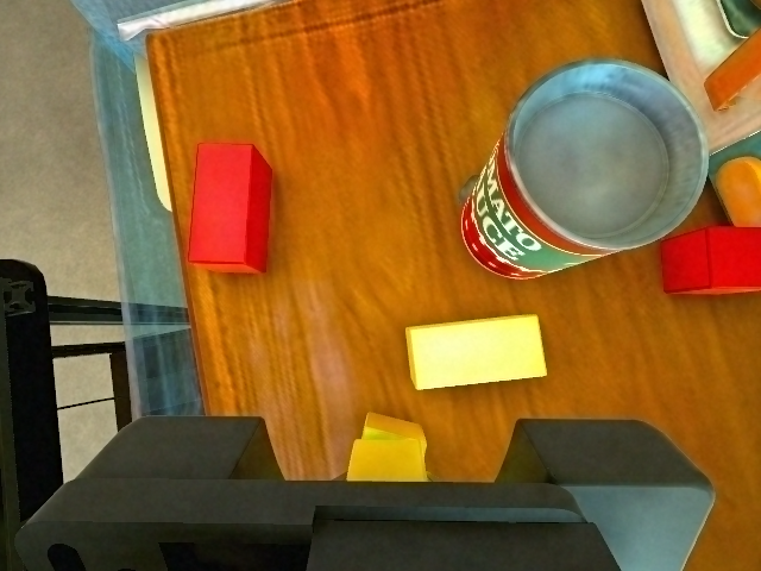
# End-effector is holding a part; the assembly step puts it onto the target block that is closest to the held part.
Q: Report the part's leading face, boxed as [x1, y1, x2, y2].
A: [353, 438, 421, 504]
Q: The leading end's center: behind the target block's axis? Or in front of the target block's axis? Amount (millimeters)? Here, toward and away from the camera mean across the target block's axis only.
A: In front, 0.2 mm
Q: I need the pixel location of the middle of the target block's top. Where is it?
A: x=388, y=467
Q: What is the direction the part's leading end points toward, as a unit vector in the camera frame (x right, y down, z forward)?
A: [0.02, -0.11, 0.99]
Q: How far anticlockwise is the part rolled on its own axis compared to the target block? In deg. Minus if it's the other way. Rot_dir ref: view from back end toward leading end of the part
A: 14
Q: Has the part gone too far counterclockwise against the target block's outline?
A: Yes
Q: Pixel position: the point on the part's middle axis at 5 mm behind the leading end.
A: x=388, y=478
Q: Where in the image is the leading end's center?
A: x=388, y=471
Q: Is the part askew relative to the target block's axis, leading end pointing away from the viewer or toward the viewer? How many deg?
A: Toward, 13°
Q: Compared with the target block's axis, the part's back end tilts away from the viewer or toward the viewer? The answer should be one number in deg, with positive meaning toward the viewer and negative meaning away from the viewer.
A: -13
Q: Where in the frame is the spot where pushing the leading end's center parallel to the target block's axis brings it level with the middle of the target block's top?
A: x=388, y=466
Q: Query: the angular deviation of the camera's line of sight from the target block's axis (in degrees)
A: 21°
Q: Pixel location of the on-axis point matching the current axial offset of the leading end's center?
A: x=388, y=471
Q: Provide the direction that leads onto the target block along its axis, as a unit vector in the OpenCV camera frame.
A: [0.02, 0.11, 0.99]
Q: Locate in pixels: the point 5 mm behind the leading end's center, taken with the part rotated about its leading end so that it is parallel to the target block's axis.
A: x=388, y=476
